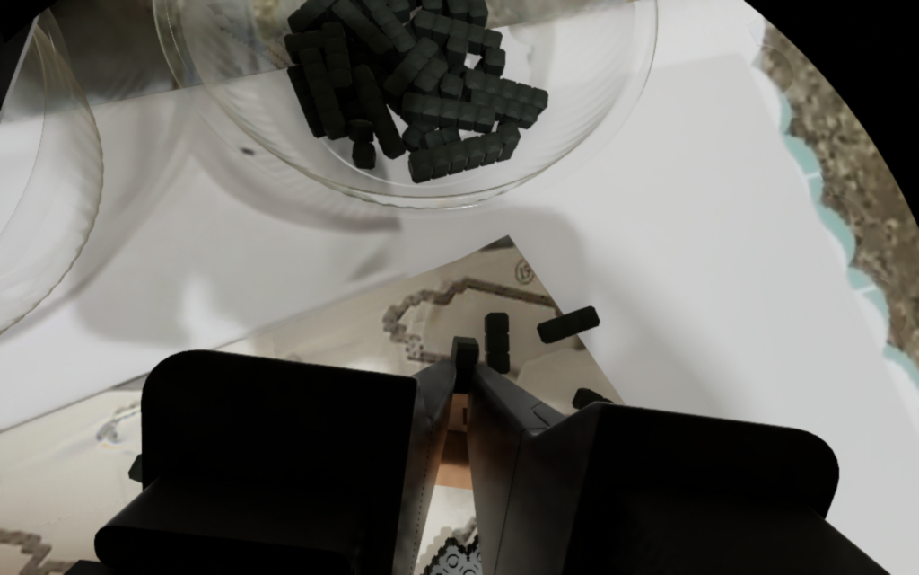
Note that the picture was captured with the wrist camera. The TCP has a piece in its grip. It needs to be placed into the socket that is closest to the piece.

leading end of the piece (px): (459, 389)
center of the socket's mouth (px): (477, 417)
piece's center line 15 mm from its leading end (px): (467, 342)
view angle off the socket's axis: 62°
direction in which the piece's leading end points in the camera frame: [-0.15, 0.97, 0.18]
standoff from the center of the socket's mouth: 7 mm
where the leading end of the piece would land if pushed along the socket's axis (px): (456, 410)
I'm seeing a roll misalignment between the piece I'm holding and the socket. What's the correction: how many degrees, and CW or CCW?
9° CW
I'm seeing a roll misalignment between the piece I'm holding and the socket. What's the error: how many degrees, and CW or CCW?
9° CCW
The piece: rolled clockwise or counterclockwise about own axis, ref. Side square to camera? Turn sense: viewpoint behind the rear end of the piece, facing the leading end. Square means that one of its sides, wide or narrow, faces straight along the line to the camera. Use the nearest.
counterclockwise
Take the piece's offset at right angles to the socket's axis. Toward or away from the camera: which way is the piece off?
Away from the camera
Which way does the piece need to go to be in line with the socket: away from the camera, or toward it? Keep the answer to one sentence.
It needs to go toward the camera.
